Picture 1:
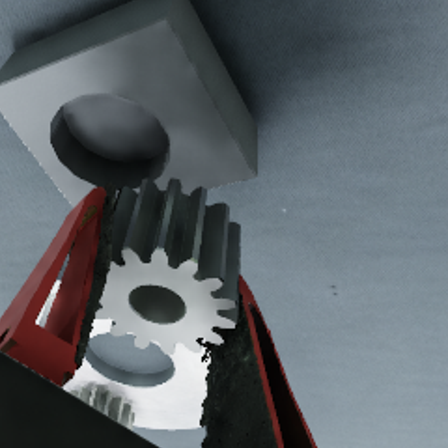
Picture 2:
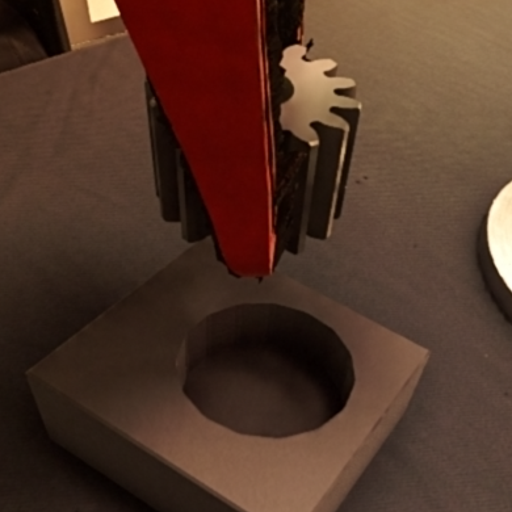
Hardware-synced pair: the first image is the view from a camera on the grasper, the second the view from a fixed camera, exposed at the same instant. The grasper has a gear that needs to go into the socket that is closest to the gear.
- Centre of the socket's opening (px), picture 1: [109, 144]
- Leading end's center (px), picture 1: [171, 229]
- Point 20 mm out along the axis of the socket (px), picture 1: [94, 186]
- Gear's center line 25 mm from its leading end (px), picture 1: [157, 303]
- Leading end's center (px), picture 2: [250, 199]
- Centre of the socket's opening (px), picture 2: [267, 364]
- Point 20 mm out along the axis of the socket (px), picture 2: [274, 303]
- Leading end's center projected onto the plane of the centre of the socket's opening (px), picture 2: [244, 290]
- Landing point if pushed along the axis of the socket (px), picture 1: [182, 167]

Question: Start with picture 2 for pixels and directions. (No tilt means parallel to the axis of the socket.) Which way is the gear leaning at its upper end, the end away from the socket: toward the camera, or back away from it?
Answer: Toward the camera

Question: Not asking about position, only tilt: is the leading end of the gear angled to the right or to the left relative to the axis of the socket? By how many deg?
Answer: Right, 1°

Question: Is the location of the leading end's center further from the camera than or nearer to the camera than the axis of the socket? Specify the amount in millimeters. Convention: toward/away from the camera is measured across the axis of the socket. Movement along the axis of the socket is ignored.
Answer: Further, 25.8 mm

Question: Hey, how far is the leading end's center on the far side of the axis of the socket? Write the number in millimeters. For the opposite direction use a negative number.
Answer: 25.8
